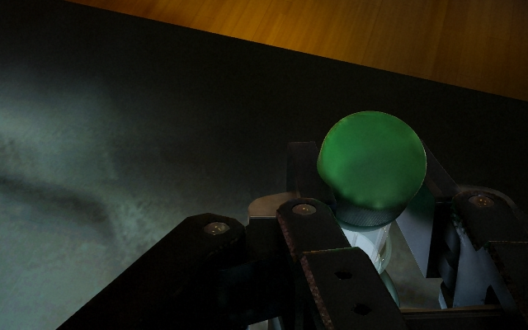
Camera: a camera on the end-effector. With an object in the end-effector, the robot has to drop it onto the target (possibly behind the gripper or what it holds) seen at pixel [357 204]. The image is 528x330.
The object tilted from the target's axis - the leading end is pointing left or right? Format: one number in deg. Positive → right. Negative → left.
-5

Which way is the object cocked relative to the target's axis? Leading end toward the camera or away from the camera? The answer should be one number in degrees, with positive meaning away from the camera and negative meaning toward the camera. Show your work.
If it were straight, the object would be seen about 36° from end-on
It's seen about 20° from end-on
Its top leans 36 - 20 = 16° toward the camera, so its leading end points away from the camera
Answer: 16

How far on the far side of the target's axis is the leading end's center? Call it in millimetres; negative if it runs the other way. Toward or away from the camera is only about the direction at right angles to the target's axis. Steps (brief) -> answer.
Leading end at (358, 187), target at (357, 204)
Gap along the axis ≈ 5.6 mm
Pushed straight on, it lands at (356, 199)
Its miss has a component of 4.7 px away from the camera
Scale that way ≈ 2.99 px/mm
Offset = 4.7 / 2.99 = 1.6 mm
Answer: 1.6

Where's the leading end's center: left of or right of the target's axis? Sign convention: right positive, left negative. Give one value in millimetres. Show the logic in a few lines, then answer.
Leading end at (358, 187), target at (357, 204)
Gap along the axis ≈ 5.6 mm
Pushed straight on, it lands at (356, 199)
Its miss has a component of 2.8 px left
Scale that way ≈ 3.68 px/mm
Offset = 2.8 / 3.68 = 0.8 mm
Answer: -0.8

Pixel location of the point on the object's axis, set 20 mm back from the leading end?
(372, 161)

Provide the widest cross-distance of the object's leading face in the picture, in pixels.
94 px

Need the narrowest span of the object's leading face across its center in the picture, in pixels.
86 px

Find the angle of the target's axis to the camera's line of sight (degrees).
35 degrees

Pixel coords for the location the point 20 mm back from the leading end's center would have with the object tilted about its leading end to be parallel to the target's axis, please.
(369, 139)
